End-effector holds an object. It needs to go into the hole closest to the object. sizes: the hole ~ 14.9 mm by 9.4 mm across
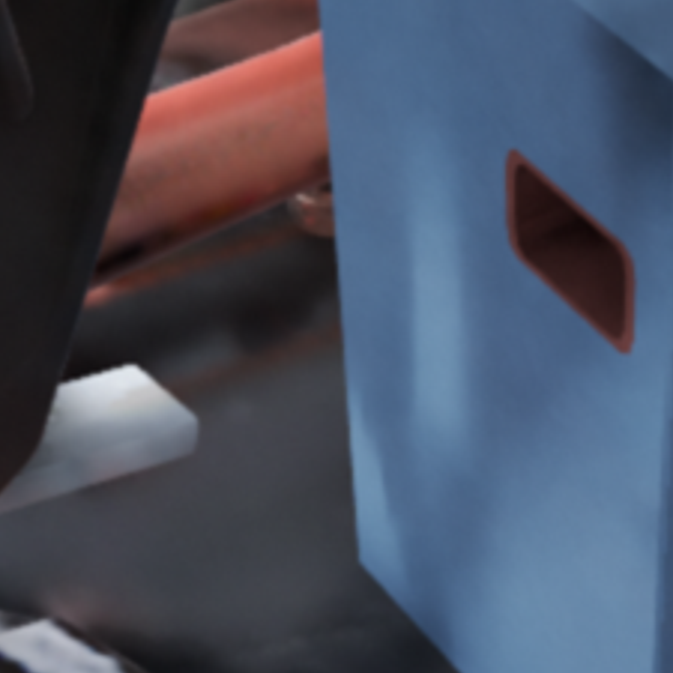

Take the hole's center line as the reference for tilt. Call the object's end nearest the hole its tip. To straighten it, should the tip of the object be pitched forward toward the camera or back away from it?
The tip should be pitched forward toward the camera.
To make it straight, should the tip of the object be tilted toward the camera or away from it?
The tip should be tilted 17° toward the camera.
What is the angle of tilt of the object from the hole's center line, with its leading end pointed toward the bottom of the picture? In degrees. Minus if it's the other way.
6
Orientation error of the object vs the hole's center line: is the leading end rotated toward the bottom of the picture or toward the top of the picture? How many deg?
6 deg down
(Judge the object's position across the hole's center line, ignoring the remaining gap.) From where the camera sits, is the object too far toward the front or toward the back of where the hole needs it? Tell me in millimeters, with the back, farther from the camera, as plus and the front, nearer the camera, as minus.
+8.1 mm
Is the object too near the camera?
No
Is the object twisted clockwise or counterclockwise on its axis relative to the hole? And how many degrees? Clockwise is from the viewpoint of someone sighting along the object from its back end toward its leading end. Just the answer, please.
1 deg counterclockwise
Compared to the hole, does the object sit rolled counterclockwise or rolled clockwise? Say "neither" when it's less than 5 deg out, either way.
neither
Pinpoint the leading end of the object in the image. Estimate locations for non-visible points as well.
(161, 409)
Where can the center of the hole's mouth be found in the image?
(568, 251)
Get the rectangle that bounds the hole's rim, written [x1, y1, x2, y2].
[514, 155, 626, 348]
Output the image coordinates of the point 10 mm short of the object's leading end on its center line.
(55, 440)
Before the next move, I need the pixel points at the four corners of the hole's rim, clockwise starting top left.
(514, 155), (626, 254), (624, 348), (515, 249)
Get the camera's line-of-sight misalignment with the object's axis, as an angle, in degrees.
56
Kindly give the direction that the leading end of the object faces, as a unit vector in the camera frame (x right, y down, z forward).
[0.76, -0.29, 0.58]
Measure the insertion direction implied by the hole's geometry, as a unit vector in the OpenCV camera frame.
[0.85, -0.42, 0.31]
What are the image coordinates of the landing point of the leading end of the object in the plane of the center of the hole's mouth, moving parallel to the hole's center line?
(517, 247)
